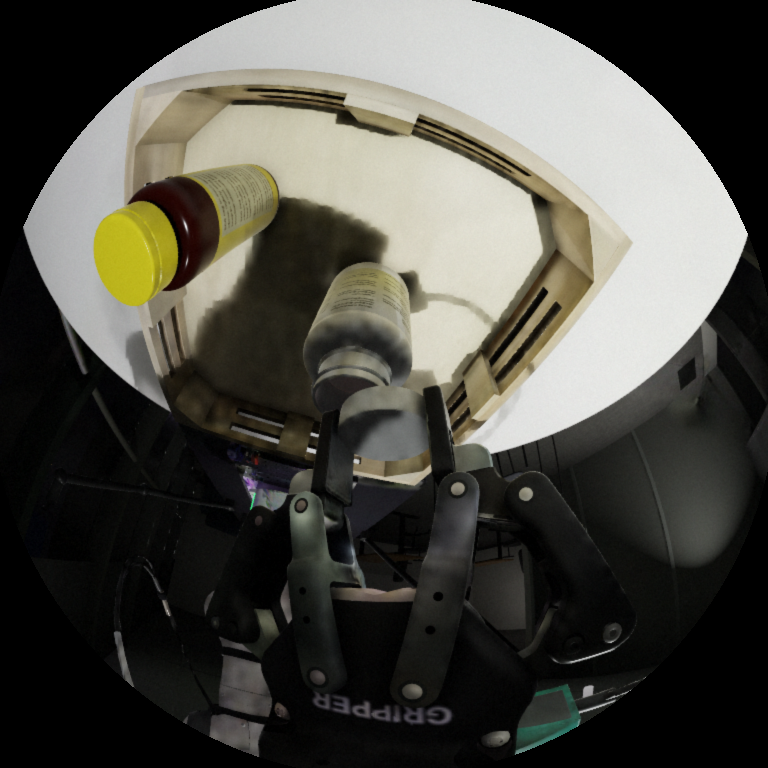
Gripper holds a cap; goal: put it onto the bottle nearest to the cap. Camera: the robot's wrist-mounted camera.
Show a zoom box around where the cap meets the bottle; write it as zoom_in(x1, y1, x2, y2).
zoom_in(240, 260, 480, 500)
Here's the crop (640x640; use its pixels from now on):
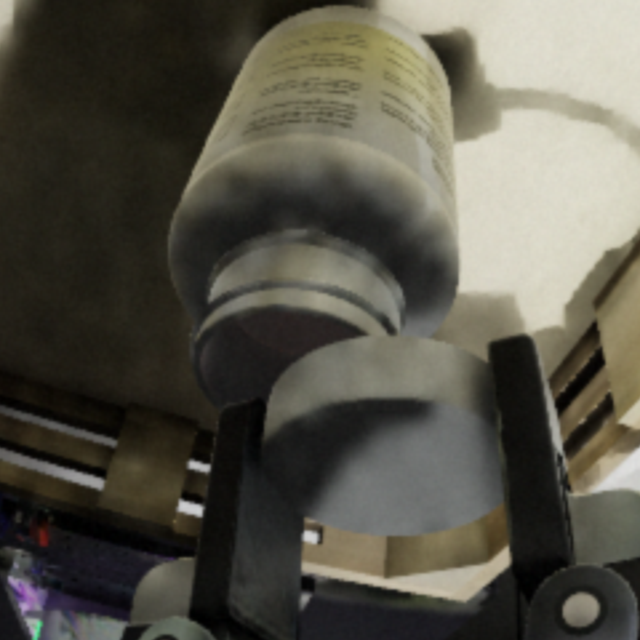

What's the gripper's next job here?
Shift the cap 17.0 mm left. Then push it straight on.
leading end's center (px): (392,420)
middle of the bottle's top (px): (292,380)
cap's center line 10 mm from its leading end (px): (391,472)
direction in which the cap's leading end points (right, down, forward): [0.03, -0.72, 0.69]
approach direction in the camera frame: [0.05, -0.71, 0.70]
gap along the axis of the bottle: 6.1 mm
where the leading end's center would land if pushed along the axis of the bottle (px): (393,390)
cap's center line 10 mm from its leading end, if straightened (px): (390,471)
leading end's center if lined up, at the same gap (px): (287,409)
